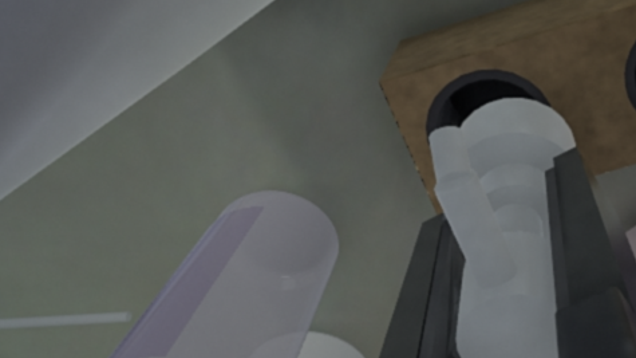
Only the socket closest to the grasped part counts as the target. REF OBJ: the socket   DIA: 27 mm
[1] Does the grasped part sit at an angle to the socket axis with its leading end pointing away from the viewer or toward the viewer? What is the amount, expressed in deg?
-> away, 1°
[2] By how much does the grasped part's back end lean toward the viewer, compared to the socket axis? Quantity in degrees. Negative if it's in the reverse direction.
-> 1
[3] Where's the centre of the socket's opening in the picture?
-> (491, 131)
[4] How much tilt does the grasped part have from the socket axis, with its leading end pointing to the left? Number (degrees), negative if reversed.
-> -1
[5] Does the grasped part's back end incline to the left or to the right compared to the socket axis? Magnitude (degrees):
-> left, 1°
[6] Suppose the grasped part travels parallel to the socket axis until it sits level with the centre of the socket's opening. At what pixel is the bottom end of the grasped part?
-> (512, 108)
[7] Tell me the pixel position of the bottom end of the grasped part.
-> (514, 152)
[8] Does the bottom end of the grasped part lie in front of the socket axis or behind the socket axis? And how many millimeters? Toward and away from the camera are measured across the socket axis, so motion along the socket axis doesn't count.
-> in front, 6.1 mm
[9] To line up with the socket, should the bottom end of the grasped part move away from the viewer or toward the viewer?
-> away
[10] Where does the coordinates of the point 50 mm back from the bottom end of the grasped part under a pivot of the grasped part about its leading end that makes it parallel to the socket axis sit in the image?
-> (523, 331)
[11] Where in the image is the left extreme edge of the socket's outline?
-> (435, 131)
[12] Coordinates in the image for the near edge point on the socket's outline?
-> (490, 79)
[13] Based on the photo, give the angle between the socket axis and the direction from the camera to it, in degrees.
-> 25°
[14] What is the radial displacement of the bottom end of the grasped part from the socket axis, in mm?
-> 8.0 mm
